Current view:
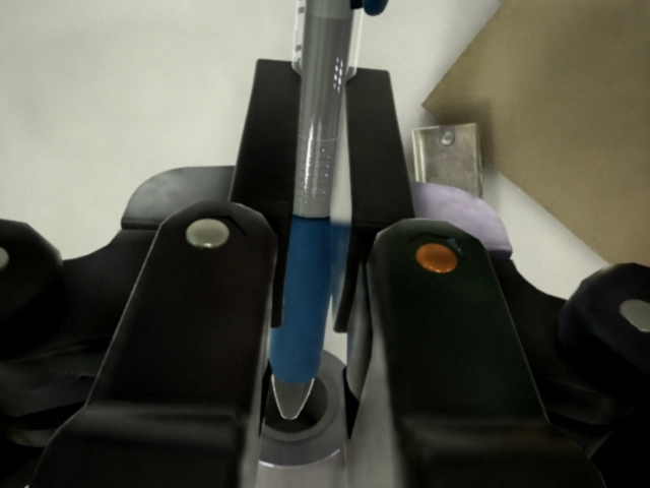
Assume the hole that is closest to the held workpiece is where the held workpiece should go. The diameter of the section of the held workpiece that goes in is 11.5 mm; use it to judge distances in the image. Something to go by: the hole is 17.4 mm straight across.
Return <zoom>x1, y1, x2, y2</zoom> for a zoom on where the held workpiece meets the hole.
<zoom>140, 208, 420, 488</zoom>
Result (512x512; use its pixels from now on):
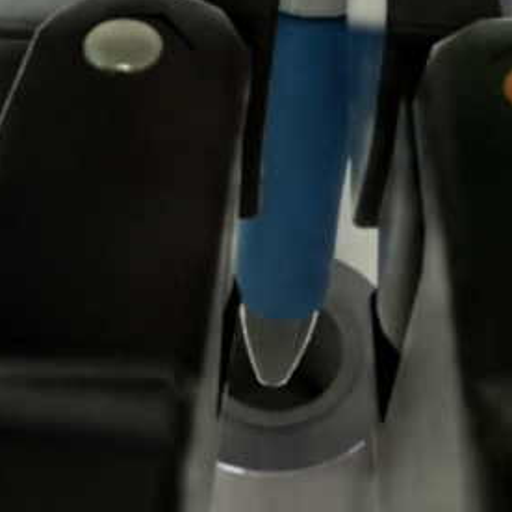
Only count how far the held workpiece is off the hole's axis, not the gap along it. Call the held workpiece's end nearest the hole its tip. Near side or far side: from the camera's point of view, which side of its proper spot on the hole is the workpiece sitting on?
Near side
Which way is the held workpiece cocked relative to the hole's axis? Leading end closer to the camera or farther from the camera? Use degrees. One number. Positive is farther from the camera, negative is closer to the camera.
-8
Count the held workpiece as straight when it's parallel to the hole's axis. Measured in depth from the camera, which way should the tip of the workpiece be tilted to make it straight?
Away from the camera
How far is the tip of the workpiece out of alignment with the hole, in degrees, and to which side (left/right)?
4 degrees, left
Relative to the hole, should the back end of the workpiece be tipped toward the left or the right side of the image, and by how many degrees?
Toward the left side, 4 degrees
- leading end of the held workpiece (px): (272, 374)
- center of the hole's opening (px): (275, 348)
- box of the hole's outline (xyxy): [207, 291, 343, 410]
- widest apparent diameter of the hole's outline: 137 px
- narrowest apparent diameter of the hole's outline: 118 px
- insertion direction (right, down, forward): [-0.04, 0.75, 0.66]
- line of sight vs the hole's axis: 33 degrees
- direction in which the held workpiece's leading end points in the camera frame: [-0.11, 0.83, 0.55]
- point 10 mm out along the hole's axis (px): (275, 301)
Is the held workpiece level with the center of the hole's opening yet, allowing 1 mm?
yes
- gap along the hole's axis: 0 mm
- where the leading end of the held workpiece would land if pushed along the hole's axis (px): (272, 376)
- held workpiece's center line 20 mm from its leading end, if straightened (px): (272, 275)
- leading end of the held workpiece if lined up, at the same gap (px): (275, 346)
